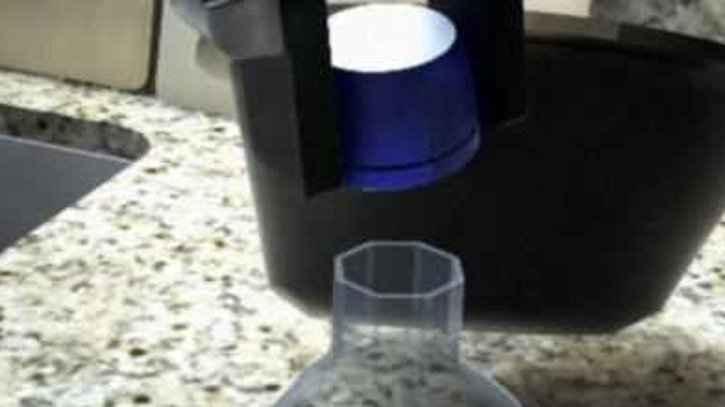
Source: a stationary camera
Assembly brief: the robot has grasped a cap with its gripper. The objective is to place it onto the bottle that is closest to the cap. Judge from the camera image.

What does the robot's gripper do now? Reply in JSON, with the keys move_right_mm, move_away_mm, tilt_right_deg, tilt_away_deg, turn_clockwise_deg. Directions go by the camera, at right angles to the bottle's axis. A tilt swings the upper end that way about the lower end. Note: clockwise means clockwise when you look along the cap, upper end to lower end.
{"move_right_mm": 2.5, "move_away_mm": 15.0, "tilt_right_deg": 5, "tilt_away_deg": 9, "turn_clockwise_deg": 0}
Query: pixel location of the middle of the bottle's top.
[398, 268]
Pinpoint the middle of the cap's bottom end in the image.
[390, 146]
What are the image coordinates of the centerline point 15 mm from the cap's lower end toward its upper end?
[384, 70]
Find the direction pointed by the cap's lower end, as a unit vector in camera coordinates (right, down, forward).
[0.04, 0.85, 0.53]
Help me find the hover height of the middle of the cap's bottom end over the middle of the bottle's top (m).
0.0310
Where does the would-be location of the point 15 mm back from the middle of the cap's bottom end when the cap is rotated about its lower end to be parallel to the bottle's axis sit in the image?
[393, 64]
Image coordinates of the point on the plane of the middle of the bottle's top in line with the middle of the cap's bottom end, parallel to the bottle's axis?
[383, 303]
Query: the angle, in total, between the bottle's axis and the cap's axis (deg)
11
